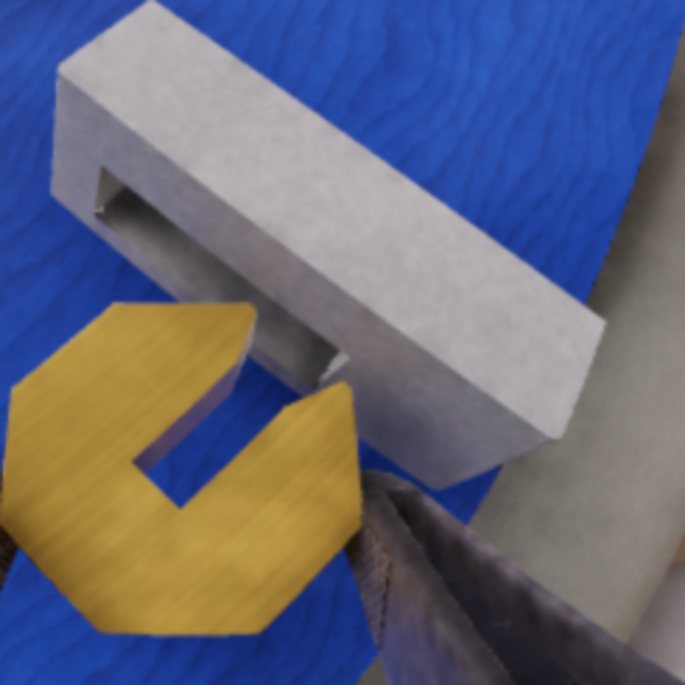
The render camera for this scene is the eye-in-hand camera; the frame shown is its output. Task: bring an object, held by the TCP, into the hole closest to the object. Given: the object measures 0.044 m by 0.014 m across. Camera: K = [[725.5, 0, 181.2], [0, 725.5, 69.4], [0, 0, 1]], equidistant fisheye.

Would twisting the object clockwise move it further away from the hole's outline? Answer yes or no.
No

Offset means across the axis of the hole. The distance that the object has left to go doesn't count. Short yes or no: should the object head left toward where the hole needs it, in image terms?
Yes

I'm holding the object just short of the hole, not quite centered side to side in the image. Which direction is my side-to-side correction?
Leftward.

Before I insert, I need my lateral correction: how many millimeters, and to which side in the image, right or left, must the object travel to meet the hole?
16.7 mm, left

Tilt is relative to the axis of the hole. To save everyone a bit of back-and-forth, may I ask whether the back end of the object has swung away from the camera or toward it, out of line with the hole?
Away

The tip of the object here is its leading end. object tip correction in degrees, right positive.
-6

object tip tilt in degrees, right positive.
6
